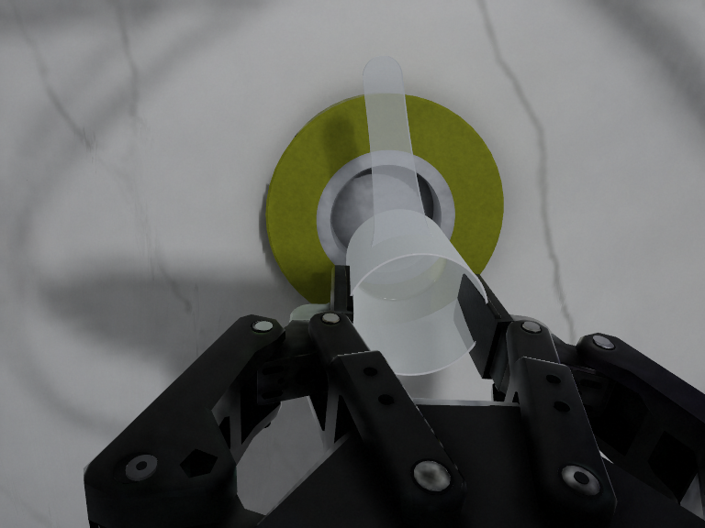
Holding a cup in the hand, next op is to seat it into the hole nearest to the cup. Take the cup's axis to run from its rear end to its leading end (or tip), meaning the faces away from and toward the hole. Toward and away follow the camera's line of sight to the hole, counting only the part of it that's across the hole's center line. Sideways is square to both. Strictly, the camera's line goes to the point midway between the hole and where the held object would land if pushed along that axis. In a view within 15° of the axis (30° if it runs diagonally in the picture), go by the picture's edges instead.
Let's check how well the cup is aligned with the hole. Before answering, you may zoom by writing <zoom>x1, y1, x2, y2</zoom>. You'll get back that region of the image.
<zoom>290, 130, 530, 370</zoom>
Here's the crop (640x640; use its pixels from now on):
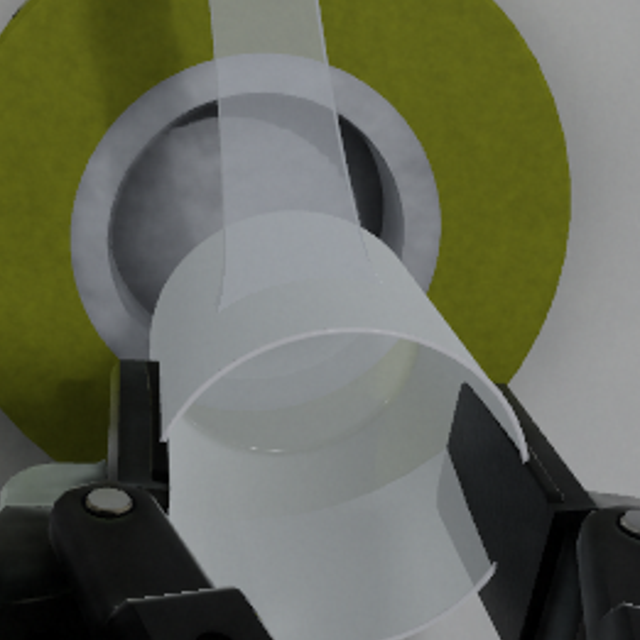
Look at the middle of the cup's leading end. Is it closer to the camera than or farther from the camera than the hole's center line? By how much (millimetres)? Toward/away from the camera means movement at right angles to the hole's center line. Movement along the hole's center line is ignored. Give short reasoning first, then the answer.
Leading end at (285, 336), hole at (256, 242)
Gap along the axis ≈ 12.0 mm
Pushed straight in, it lands at (274, 311)
Its miss has a component of 70.8 px farther from the camera
Scale that way ≈ 5.65 px/mm
Offset = 70.8 / 5.65 = 12.5 mm
Answer: 12.5 mm farther
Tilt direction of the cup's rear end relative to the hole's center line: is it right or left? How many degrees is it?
2° left
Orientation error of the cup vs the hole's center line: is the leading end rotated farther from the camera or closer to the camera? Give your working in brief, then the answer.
Leading end at (285, 336)
30 mm back along its center line: (314, 429)
If it were straight, that would be at (317, 414)
The difference has a component of 12.3 px farther from the camera
At about 6.59 px/mm, that's 12.3 / 6.59 = 1.9 mm
Its rear end leans asin(1.9 / 30) = 4° that way, so its leading end points closer to the camera
Answer: Closer
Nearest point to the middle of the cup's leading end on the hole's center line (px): (265, 264)
